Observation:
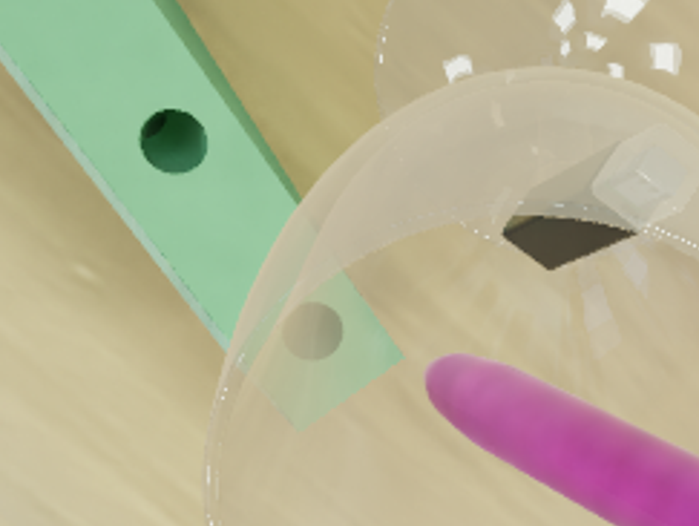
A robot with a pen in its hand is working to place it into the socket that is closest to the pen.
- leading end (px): (434, 372)
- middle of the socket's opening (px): (174, 141)
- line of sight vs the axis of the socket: 17°
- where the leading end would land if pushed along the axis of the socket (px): (142, 124)

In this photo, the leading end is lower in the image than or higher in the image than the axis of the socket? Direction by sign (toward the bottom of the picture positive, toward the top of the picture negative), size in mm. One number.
-3.8

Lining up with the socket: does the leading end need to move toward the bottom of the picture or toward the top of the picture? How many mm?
3.8 mm down

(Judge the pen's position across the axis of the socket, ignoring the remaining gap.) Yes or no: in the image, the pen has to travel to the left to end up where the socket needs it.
No

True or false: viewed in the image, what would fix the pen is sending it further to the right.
True

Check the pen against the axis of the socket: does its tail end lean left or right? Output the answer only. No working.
right

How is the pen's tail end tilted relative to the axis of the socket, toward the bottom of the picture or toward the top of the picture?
up

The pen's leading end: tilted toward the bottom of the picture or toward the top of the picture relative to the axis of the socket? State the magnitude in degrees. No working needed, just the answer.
5° down
